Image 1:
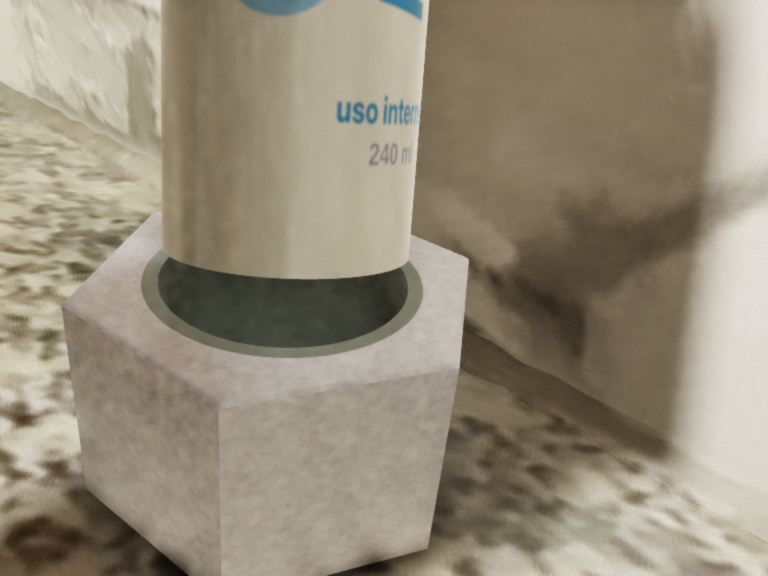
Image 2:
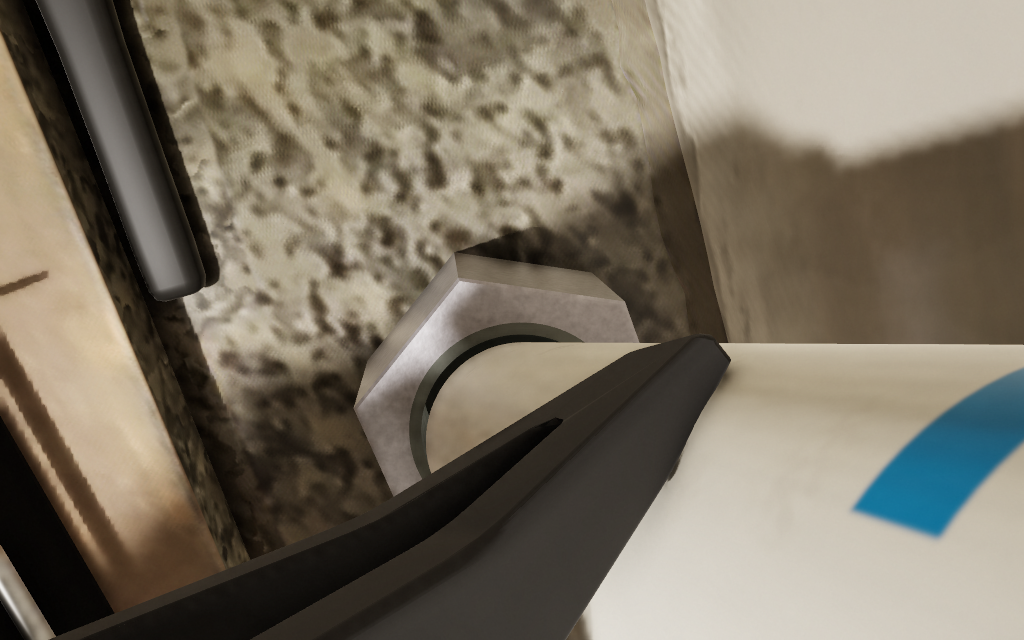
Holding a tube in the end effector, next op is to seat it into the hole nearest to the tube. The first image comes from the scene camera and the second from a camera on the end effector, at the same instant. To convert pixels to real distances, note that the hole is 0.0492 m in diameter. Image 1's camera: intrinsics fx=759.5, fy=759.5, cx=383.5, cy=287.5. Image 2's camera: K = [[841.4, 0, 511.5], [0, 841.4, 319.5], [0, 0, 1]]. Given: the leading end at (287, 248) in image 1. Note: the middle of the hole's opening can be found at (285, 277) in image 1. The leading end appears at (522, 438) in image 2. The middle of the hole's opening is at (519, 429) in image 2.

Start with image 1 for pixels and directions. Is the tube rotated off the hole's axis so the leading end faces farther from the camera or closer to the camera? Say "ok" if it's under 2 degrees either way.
Closer
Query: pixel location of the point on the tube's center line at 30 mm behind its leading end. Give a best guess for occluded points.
(293, 90)
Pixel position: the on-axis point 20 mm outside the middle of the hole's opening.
(289, 184)
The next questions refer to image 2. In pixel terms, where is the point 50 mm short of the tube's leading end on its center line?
(580, 469)
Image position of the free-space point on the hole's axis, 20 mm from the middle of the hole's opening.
(527, 458)
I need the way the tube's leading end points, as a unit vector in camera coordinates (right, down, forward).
[-0.20, 0.02, 0.98]
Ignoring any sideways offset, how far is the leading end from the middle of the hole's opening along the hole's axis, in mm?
6.5 mm
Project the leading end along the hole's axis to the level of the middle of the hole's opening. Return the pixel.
(519, 429)
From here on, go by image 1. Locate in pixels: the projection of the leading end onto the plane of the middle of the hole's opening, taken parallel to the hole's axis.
(286, 277)
